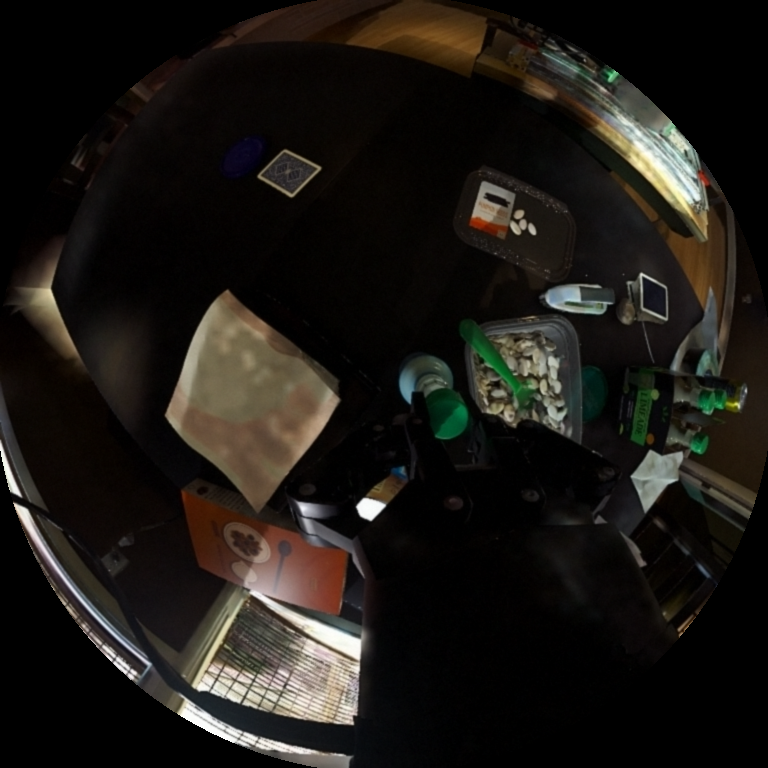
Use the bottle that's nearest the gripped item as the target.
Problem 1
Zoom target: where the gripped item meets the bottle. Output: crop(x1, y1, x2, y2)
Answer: crop(400, 360, 500, 460)
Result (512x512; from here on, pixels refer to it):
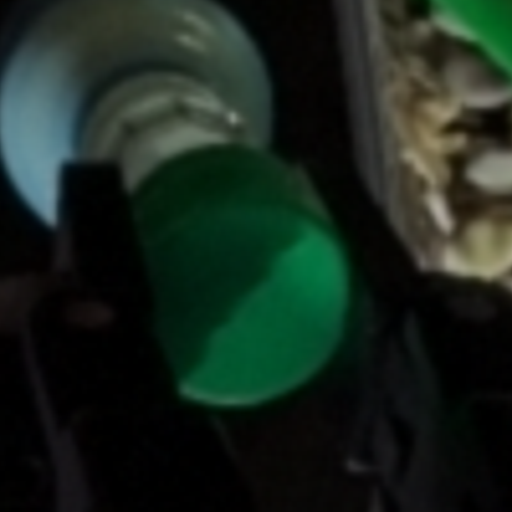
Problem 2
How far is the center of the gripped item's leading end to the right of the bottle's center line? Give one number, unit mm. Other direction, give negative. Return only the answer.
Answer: +3
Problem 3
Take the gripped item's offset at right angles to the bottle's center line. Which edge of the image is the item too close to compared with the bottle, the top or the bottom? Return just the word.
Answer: bottom
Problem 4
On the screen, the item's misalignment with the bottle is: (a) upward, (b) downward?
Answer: (b) downward
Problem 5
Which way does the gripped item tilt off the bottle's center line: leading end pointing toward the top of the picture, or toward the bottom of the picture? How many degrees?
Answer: Up, 9 degrees
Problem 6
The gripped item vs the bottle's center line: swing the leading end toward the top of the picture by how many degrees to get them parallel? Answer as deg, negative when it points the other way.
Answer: -9
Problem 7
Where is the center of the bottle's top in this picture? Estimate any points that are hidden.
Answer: (189, 196)
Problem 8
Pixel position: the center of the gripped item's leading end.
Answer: (217, 241)
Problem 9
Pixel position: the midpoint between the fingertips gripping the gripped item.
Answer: (201, 233)
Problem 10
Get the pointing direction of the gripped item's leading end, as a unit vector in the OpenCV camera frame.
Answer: [0.03, -0.30, 0.95]
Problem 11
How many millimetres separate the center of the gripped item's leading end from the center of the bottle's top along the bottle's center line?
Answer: Hard to tell from nearly end-on: roughly 3 to 22 mm. A look from the side would help.
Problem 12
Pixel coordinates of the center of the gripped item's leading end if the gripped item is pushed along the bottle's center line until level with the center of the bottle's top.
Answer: (208, 228)
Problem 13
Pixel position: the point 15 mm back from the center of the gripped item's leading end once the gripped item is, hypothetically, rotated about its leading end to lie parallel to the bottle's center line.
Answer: (238, 274)
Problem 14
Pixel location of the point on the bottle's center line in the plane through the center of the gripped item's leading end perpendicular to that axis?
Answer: (197, 208)
